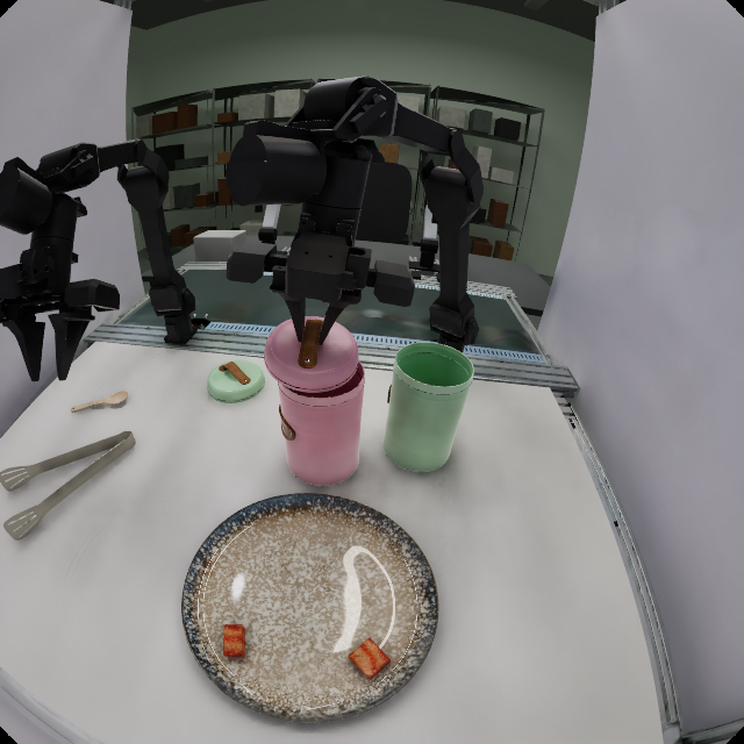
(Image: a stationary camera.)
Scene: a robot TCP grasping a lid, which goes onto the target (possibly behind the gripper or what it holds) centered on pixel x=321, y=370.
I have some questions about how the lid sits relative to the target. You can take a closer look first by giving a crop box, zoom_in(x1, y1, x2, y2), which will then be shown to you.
zoom_in(240, 240, 450, 450)
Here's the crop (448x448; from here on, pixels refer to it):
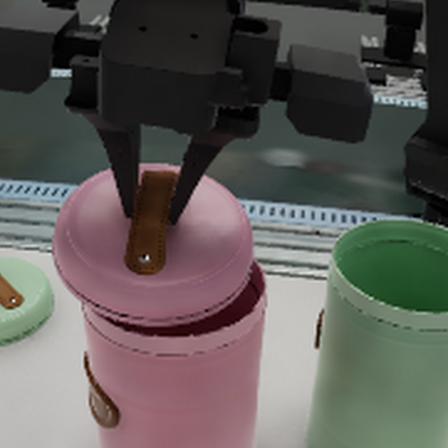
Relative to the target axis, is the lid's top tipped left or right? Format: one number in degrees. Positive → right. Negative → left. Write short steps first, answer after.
Leading end at (153, 248)
30 mm back along its center line: (156, 208)
If it were straight, that would be at (152, 201)
The difference has a component of 4.6 px right
At about 1.88 px/mm, that's 4.6 / 1.88 = 2.4 mm
Its top leans asin(2.4 / 30) = 5° that way, so its leading end points left
Answer: 5
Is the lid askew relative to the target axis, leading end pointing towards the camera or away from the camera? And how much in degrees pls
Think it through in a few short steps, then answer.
If it were straight, the lid would be seen about 57° from end-on
It's seen about 46° from end-on
Its top leans 57 - 46 = 11° towards the camera, so its leading end points away from the camera
Answer: Away, 11°
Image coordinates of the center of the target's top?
(173, 279)
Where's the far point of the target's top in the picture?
(172, 230)
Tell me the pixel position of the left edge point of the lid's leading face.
(52, 244)
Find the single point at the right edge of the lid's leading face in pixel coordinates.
(252, 253)
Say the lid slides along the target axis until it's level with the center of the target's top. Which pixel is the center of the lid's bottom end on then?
(153, 270)
